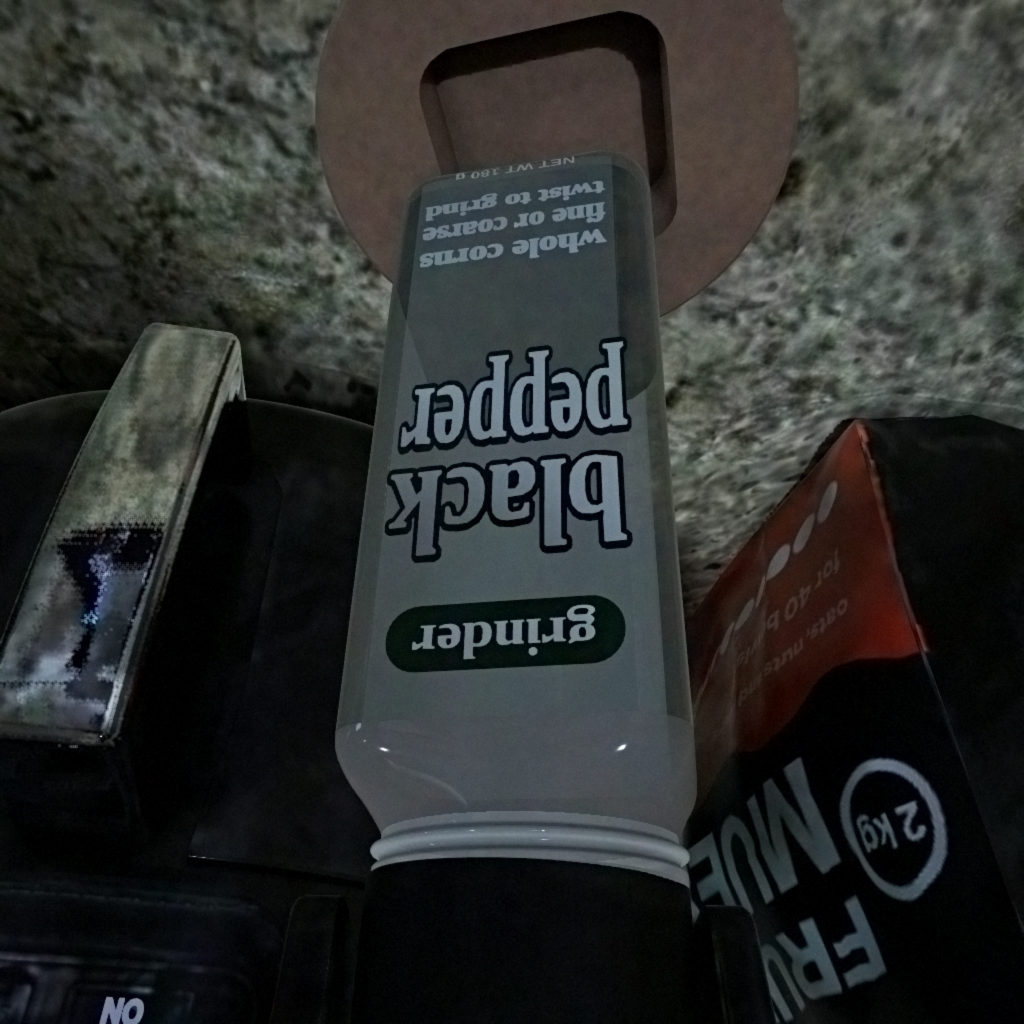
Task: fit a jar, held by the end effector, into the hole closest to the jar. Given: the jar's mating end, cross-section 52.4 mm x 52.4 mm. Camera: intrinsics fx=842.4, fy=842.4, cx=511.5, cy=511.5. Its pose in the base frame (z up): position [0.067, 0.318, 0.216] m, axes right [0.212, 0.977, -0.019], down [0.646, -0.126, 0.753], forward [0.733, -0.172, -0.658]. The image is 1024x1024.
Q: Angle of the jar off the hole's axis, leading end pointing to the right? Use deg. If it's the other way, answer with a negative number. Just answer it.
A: 1
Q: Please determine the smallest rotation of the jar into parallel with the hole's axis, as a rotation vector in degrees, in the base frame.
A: [-3, -10, 0]
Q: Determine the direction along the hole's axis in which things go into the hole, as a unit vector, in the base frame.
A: [0.00, 0.00, -1.00]
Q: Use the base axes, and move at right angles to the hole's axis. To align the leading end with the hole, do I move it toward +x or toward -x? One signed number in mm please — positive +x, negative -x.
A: -12.8
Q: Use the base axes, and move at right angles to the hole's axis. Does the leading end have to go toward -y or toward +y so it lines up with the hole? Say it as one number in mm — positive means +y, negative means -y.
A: 6.1
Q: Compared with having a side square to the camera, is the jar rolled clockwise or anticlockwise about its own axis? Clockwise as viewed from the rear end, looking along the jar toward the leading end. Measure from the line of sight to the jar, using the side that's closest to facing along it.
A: Anticlockwise
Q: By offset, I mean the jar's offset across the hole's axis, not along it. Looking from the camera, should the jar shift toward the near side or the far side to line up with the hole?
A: Near side
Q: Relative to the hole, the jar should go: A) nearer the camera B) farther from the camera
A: A
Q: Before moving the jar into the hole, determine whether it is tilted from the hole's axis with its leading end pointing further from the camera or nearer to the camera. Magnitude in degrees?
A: Nearer, 11°
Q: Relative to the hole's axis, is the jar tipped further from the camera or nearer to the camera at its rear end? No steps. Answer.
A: Further
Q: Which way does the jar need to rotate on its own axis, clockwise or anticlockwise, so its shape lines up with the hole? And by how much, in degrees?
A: Anticlockwise, 1°
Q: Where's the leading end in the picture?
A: x=539, y=250
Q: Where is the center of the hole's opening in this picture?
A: x=554, y=154
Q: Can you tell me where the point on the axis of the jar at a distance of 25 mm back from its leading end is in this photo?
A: x=538, y=332
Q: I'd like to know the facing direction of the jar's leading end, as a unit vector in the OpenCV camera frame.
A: [0.03, -0.86, 0.51]
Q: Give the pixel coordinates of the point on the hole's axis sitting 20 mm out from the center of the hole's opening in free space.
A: x=555, y=198
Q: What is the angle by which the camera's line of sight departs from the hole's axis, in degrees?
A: 26°
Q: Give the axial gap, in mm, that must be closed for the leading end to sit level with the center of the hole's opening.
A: 17.9 mm
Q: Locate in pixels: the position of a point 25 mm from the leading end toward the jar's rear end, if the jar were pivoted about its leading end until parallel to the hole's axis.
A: x=539, y=315
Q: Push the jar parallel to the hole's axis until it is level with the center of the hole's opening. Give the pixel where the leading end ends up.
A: x=539, y=209
